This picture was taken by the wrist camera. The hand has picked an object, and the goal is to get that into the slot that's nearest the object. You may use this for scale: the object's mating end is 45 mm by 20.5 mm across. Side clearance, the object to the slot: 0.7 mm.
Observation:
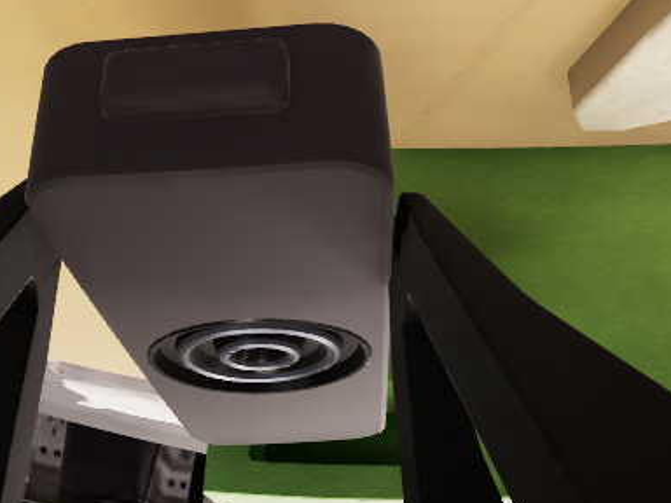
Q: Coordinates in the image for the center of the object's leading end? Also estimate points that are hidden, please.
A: [289, 404]
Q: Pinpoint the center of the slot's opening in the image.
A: [346, 421]
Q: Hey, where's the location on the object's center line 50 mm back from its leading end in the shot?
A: [266, 335]
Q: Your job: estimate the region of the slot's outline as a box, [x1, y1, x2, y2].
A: [247, 376, 442, 465]
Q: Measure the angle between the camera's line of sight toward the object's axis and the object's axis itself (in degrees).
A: 16°
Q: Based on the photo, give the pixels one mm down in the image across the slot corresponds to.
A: 3.9
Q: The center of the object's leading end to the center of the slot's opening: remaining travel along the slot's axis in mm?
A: Unclear from nearly end-on: roughly 0 to 9 mm. A look from the side would settle it.
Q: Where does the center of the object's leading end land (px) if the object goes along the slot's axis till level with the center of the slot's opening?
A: [290, 408]
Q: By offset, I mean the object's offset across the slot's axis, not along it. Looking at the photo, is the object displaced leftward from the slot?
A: Yes
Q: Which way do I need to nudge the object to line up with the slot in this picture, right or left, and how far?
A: Right, 13 mm
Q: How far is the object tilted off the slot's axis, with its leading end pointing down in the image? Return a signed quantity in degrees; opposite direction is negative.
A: 1
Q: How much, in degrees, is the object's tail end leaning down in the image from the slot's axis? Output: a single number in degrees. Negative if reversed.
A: -1
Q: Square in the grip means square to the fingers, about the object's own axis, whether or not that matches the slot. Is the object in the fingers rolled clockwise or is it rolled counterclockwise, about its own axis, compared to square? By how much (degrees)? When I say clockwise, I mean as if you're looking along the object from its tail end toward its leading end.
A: counterclockwise, 3°
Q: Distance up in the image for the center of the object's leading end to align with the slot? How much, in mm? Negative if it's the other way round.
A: -4
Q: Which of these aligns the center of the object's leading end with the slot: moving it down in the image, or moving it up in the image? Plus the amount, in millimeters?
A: down, 4 mm
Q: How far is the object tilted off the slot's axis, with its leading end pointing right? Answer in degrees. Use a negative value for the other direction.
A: 1
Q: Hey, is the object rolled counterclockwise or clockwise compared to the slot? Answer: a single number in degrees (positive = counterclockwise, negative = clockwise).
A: 6
